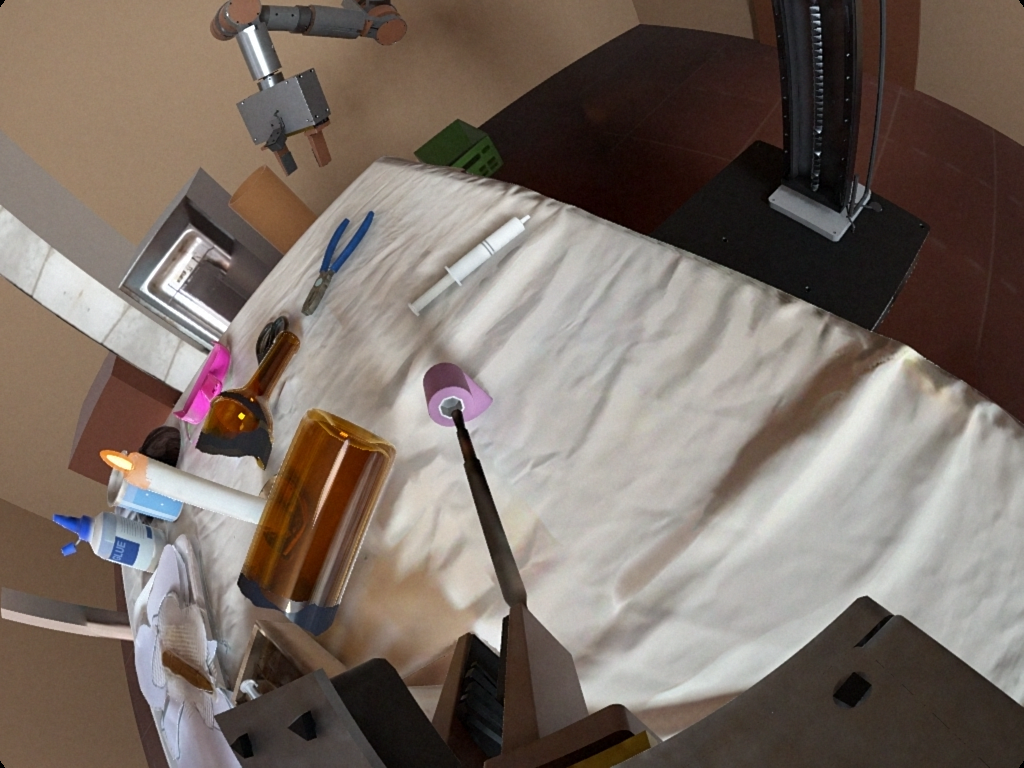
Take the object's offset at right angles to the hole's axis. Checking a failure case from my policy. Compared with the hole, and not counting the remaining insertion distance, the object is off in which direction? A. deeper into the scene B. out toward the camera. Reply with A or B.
A

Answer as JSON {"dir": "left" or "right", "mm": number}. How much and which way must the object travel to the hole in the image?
{"dir": "left", "mm": 1.8}
